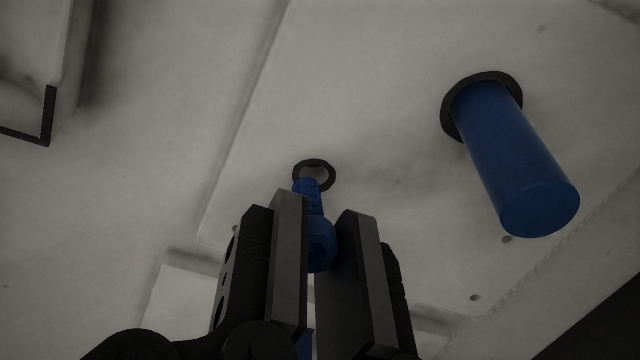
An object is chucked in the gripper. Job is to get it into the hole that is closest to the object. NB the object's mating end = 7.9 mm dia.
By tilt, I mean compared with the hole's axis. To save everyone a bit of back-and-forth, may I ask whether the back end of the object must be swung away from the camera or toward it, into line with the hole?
Away
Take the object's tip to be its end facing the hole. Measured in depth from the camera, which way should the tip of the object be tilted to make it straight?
Toward the camera
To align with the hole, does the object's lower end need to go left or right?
Right
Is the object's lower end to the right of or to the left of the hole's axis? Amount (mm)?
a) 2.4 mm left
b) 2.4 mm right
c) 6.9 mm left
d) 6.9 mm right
a
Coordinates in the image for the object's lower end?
(305, 188)
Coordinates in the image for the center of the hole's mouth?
(313, 176)
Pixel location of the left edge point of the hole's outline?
(298, 176)
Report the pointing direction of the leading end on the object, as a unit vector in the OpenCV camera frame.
[-0.08, -0.54, 0.84]
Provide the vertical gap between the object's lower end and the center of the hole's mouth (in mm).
5.8 mm
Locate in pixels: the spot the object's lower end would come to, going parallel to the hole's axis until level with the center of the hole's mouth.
(305, 176)
